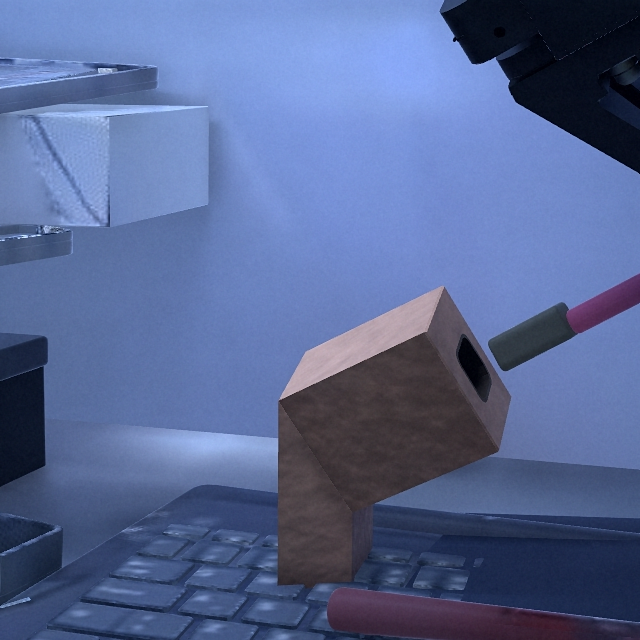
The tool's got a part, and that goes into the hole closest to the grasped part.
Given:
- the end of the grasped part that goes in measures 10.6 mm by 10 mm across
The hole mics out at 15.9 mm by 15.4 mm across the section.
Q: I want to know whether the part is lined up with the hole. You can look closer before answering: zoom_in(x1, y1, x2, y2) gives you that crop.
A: zoom_in(410, 250, 640, 480)
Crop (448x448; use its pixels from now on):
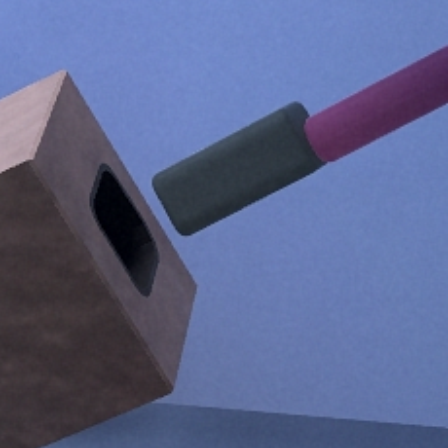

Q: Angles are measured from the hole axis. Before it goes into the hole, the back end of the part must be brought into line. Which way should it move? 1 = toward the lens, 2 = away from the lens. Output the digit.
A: 2

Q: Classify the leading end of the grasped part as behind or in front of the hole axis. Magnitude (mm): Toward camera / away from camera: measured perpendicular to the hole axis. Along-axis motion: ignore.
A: 0.5 mm behind

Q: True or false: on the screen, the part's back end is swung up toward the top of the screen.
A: True

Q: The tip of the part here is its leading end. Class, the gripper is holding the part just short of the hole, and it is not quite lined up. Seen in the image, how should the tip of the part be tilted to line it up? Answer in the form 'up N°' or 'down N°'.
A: up 3°

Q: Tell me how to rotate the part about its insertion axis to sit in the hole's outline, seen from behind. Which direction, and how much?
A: Counterclockwise, 18 degrees

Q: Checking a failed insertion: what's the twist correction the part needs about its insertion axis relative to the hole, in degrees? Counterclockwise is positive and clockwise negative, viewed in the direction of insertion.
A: 18°

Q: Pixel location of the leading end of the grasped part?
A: [174, 203]

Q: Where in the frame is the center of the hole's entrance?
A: [125, 228]

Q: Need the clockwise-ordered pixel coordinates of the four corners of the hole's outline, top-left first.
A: [106, 162], [157, 246], [144, 297], [90, 209]

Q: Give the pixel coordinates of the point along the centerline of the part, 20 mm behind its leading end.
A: [292, 142]

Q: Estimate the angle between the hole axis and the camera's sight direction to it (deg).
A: 71

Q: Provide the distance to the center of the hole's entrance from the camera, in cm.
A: 38.1 cm

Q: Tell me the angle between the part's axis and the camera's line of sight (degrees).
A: 68

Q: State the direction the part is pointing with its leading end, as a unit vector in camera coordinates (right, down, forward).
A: [-0.76, 0.44, 0.47]

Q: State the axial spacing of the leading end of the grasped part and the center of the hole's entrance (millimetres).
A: 8.1

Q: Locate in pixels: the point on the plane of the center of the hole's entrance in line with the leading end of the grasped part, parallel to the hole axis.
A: [124, 225]

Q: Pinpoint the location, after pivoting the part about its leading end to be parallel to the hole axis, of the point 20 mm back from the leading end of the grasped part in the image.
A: [299, 147]
